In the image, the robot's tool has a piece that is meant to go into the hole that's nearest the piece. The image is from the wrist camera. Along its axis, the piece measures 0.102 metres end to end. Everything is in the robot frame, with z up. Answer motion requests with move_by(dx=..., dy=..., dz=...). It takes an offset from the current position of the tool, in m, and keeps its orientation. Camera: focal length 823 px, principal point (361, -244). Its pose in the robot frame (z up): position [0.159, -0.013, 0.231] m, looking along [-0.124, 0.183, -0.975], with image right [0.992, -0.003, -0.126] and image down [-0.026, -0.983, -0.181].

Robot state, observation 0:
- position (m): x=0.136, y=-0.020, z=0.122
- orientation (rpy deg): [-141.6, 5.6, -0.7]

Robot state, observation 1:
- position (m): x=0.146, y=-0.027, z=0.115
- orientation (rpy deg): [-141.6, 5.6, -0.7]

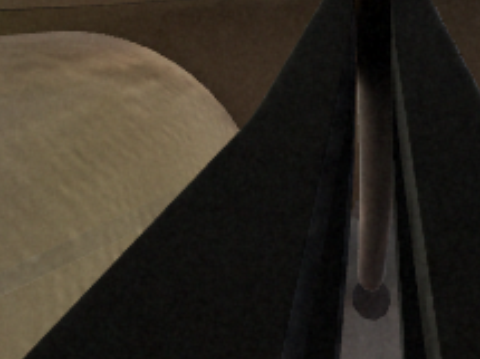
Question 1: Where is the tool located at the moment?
x=0.146, y=-0.027, z=0.115

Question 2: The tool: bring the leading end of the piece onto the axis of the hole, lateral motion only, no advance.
move_by(dx=0.000, dy=-0.001, dz=0.001)
